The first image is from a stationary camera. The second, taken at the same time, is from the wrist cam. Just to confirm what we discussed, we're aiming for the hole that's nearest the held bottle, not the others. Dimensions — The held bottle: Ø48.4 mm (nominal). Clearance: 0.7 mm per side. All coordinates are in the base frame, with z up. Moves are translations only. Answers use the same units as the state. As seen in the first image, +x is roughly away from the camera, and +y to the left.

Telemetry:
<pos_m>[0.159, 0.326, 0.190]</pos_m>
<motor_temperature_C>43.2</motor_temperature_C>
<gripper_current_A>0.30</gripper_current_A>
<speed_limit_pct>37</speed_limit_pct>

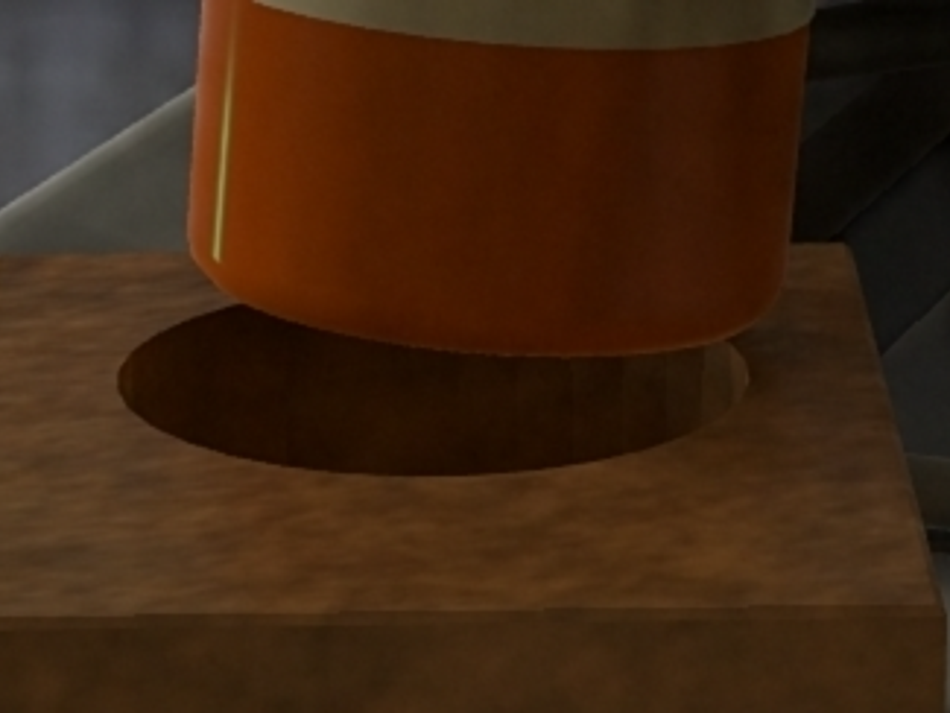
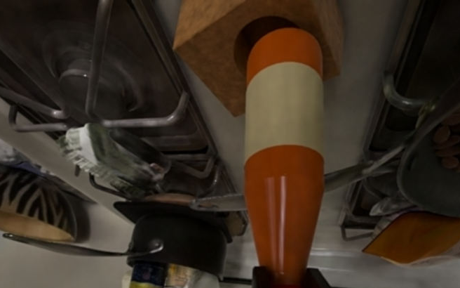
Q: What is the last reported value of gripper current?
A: 0.30 A
